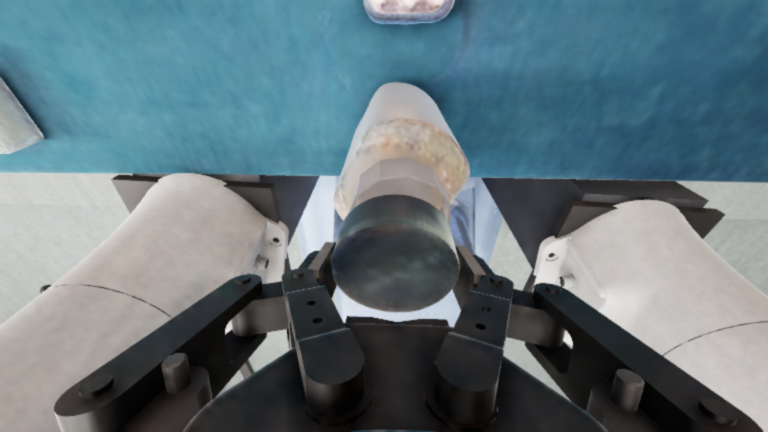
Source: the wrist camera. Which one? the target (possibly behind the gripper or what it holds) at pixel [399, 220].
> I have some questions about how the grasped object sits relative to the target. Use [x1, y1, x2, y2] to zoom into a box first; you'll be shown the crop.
[310, 90, 520, 300]
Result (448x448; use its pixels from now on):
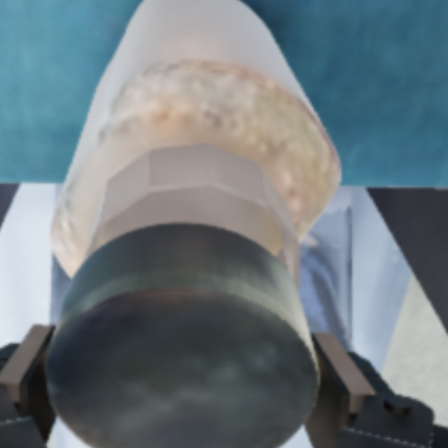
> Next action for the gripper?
Shift the grasped object 2.9 mm to the right and 11.5 mm toward the viewer. Then push it straight on.
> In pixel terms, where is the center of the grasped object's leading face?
(181, 323)
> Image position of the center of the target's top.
(191, 278)
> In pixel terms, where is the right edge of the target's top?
(302, 275)
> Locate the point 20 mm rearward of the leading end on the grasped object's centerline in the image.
(181, 380)
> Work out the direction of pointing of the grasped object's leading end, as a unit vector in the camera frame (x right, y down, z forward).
[0.04, -0.58, 0.81]
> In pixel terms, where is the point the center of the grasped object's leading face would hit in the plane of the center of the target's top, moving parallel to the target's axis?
(181, 314)
